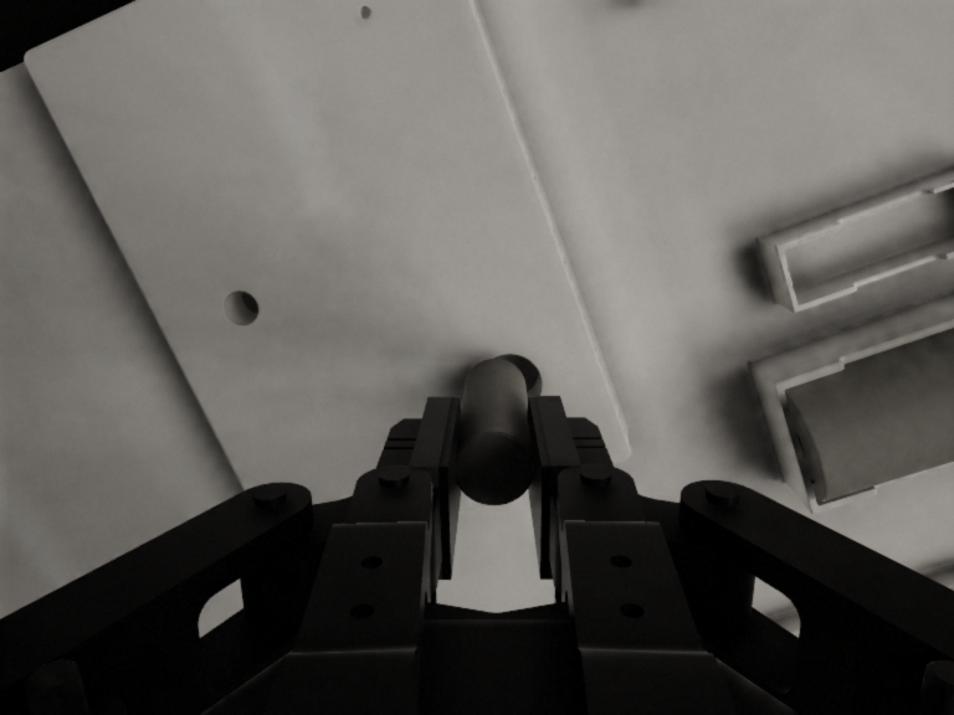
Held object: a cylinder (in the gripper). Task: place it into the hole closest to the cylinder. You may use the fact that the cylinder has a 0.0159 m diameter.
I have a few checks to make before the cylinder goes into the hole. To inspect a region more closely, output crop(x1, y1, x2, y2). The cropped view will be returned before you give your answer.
crop(380, 300, 580, 500)
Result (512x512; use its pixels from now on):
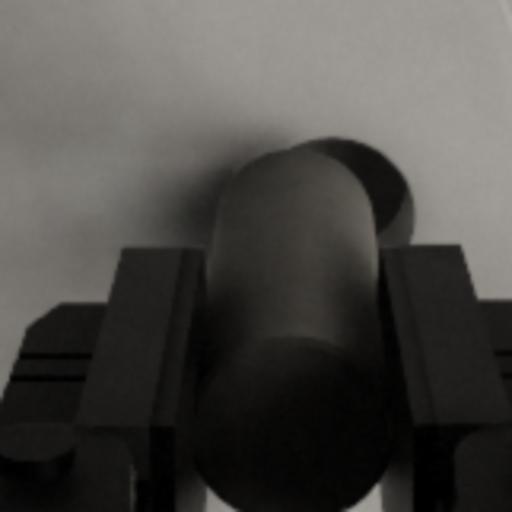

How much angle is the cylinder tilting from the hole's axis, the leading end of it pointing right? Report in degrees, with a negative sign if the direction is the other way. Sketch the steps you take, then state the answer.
Leading end at [294, 222]
30 mm back along its center line: [292, 337]
If it were straight, that would be at [289, 332]
The difference has a component of 3.5 px right
At about 11.58 px/mm, that's 3.5 / 11.58 = 0.3 mm
Its rear end leans asin(0.3 / 30) = 1° that way, so its leading end points left
So: -1

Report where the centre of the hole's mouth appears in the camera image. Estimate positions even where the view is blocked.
[331, 217]

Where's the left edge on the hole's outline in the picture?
[249, 215]

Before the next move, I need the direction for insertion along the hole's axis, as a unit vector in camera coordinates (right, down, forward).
[0.04, -0.28, 0.96]

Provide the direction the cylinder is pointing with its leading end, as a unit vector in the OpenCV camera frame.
[0.03, -0.29, 0.96]

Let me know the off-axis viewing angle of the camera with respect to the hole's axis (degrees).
18

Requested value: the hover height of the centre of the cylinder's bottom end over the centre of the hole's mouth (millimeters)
2.4

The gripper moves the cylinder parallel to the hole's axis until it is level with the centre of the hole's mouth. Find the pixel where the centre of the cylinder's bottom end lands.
[295, 214]
